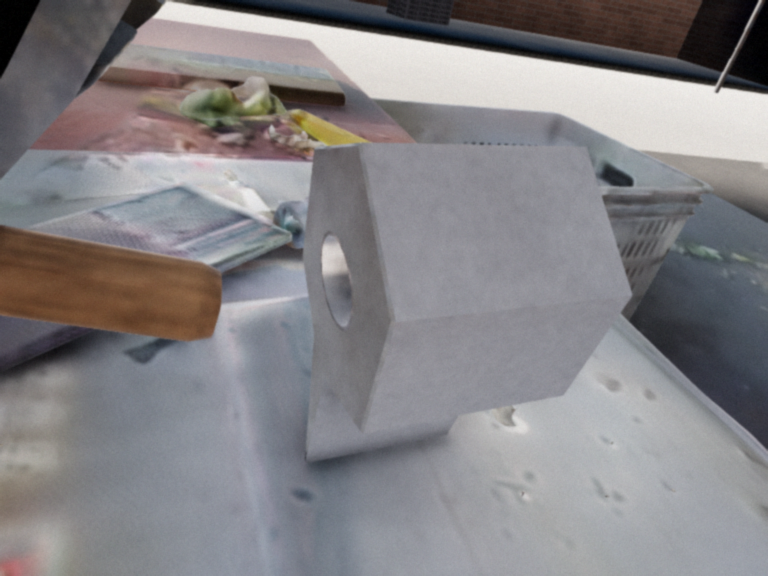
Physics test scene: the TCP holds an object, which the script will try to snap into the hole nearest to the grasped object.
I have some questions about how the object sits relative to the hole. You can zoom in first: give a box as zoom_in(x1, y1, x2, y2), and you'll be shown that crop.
zoom_in(10, 90, 450, 530)
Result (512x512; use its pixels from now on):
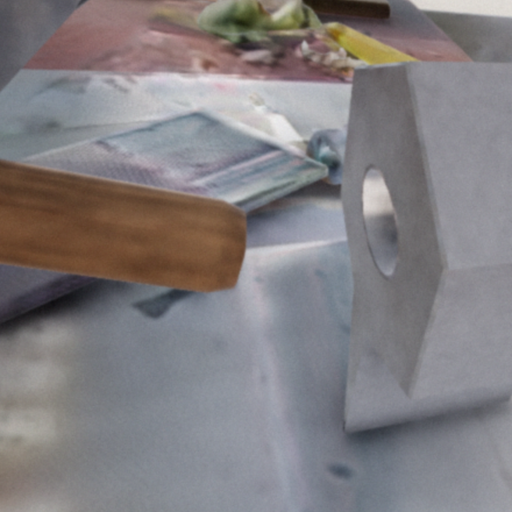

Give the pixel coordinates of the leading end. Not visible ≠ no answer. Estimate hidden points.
[244, 249]

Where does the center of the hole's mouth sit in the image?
[378, 221]

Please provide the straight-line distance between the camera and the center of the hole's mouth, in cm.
11.4 cm

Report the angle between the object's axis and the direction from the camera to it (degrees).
82°

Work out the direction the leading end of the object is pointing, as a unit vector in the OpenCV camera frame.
[0.89, 0.18, 0.41]

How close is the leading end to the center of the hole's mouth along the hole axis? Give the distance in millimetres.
23.7 mm

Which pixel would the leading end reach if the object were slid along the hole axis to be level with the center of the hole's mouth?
[363, 239]

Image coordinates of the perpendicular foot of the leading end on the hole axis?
[247, 231]

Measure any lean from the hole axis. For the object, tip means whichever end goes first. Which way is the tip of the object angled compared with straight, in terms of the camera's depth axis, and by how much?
Away from the camera, 4°

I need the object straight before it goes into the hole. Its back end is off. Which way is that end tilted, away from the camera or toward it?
Toward the camera.

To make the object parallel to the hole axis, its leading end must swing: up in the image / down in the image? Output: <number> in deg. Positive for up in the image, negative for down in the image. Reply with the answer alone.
15

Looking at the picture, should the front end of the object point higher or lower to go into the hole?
higher

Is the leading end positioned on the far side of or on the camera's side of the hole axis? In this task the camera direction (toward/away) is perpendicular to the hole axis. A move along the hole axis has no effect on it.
Far side

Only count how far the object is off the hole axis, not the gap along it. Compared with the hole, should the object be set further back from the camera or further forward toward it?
Further forward
